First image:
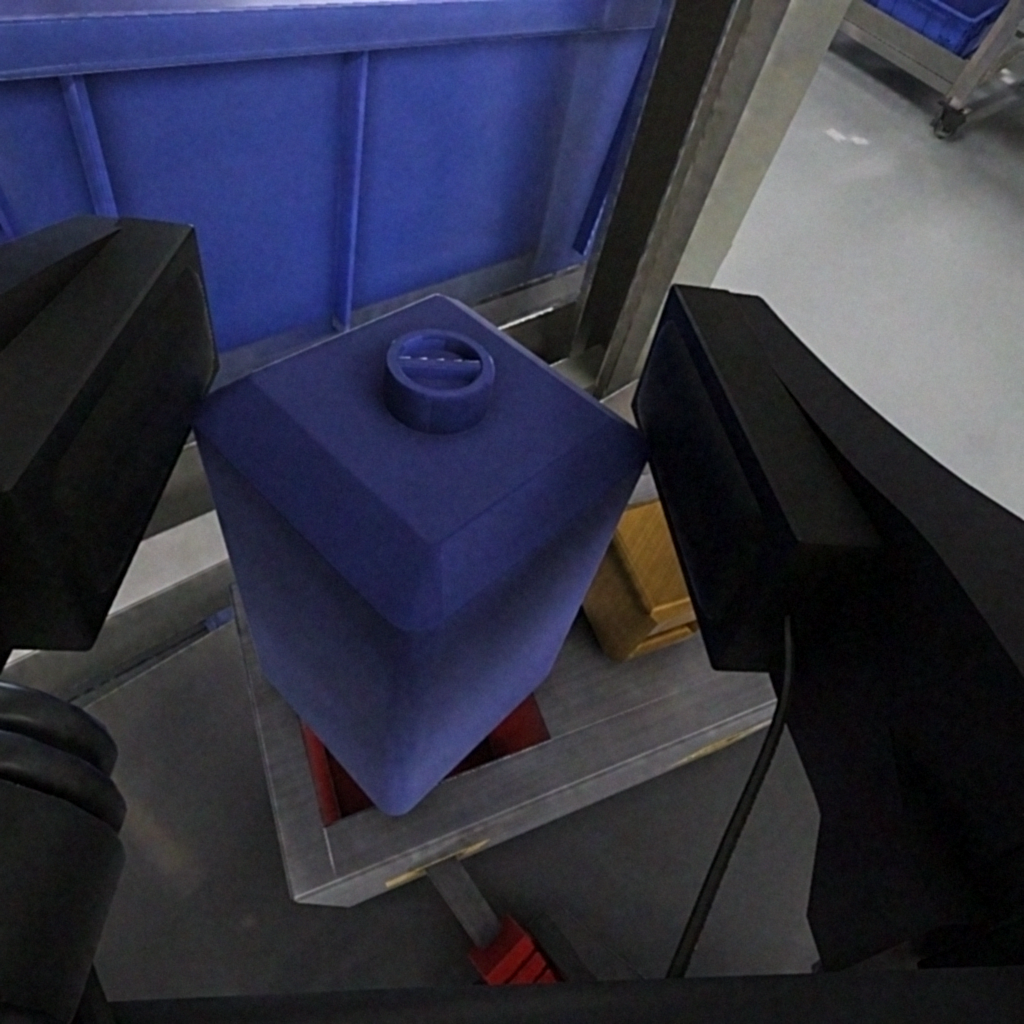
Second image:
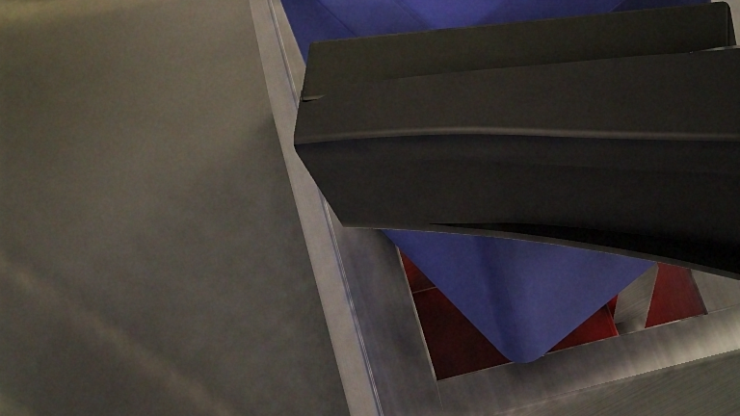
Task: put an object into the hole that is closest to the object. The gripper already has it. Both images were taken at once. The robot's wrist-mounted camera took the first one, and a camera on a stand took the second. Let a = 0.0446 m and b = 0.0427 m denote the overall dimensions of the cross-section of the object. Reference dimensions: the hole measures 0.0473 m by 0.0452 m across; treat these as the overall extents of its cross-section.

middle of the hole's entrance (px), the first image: (410, 675)
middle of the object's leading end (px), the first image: (409, 664)
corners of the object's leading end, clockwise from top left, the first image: (251, 660), (421, 543), (556, 668), (393, 826)
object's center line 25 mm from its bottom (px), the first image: (415, 601)
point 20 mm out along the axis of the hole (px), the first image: (412, 643)
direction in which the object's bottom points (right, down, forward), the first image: [-0.16, 0.62, 0.76]
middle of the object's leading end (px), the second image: (531, 203)
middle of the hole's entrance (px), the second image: (529, 223)
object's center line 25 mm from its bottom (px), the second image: (513, 117)
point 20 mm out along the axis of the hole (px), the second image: (533, 161)
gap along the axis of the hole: 7.2 mm
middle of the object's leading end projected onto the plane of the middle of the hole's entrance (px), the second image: (529, 224)
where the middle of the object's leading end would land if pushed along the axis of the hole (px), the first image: (409, 675)

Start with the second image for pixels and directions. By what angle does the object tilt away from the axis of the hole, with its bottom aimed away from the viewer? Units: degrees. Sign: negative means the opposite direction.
-1

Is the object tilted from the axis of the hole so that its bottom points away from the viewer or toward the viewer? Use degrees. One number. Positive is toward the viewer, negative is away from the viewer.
1

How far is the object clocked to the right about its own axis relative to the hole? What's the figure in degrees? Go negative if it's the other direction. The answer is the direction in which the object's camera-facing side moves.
24

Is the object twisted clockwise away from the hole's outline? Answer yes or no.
No

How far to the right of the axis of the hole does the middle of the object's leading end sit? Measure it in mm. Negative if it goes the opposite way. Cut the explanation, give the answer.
0.1

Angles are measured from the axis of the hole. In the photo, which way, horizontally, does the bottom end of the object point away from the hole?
Right

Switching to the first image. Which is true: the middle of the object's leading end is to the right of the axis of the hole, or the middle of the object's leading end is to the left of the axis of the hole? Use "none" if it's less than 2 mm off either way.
none

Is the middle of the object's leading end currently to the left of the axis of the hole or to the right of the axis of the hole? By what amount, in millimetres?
0.3 mm left
